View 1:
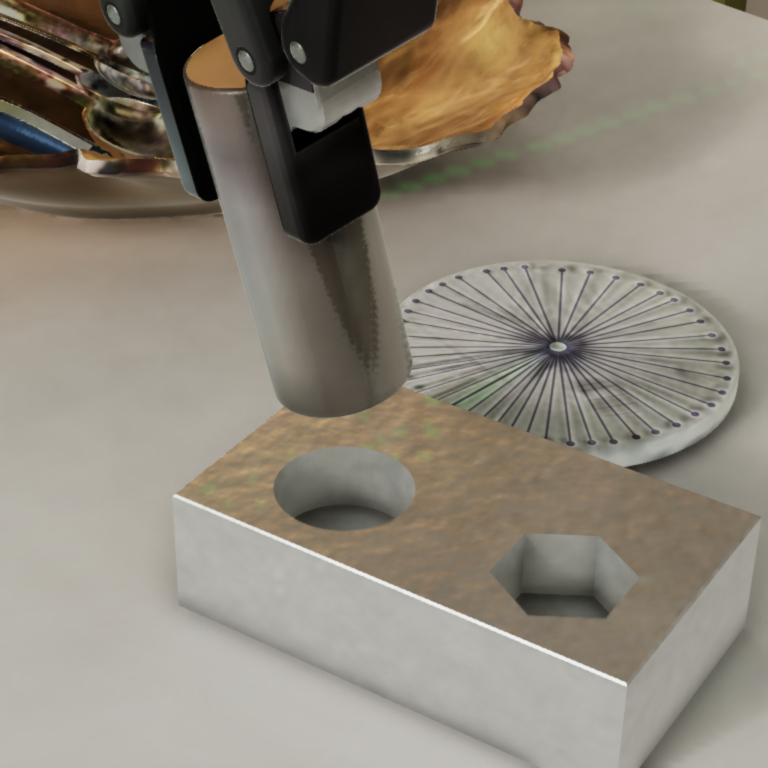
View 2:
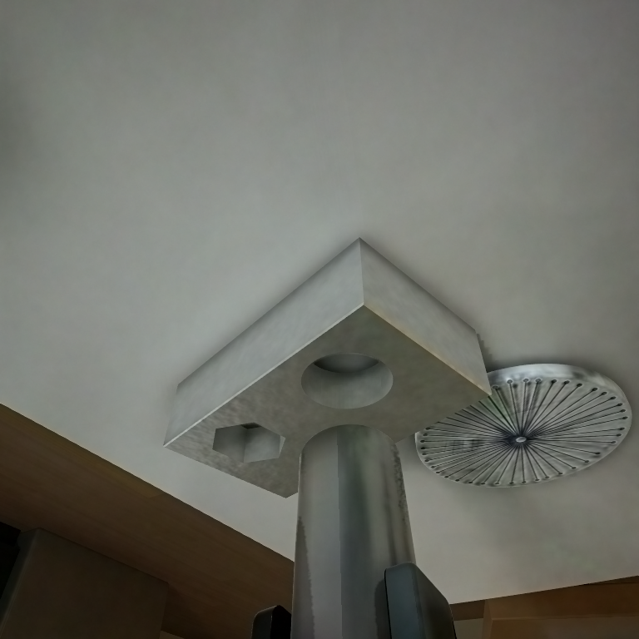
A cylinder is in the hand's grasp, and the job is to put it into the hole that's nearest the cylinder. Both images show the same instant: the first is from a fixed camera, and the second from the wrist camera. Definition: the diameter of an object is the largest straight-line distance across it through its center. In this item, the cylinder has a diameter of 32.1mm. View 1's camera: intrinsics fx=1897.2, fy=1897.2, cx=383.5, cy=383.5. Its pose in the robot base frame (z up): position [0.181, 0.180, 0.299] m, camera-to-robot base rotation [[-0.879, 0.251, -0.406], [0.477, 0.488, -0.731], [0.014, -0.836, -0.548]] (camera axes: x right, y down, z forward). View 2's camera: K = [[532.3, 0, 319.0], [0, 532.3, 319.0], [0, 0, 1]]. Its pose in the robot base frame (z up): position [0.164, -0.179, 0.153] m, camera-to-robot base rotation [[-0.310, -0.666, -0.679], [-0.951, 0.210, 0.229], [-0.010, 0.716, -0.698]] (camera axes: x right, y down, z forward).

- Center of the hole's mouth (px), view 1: (344, 487)
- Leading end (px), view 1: (343, 375)
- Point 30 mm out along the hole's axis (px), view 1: (344, 380)
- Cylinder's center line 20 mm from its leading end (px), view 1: (324, 303)
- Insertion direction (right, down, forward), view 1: [-0.01, 0.84, 0.55]
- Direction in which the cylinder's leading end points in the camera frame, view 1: [0.20, 0.80, 0.57]
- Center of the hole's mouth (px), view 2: (346, 382)
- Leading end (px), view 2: (349, 459)
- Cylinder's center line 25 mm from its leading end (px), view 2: (353, 527)
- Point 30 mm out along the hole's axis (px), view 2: (349, 456)
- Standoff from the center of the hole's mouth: 31.3 mm
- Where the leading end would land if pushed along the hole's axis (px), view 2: (347, 381)
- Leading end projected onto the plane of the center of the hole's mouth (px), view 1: (343, 487)

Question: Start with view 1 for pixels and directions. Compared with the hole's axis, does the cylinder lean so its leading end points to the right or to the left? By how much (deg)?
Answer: 12° right

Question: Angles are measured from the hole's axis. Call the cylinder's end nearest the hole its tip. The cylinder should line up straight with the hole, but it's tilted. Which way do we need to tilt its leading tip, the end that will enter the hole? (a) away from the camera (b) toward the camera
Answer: b

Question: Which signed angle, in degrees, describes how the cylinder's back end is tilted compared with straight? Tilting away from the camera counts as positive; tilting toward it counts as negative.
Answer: -2°
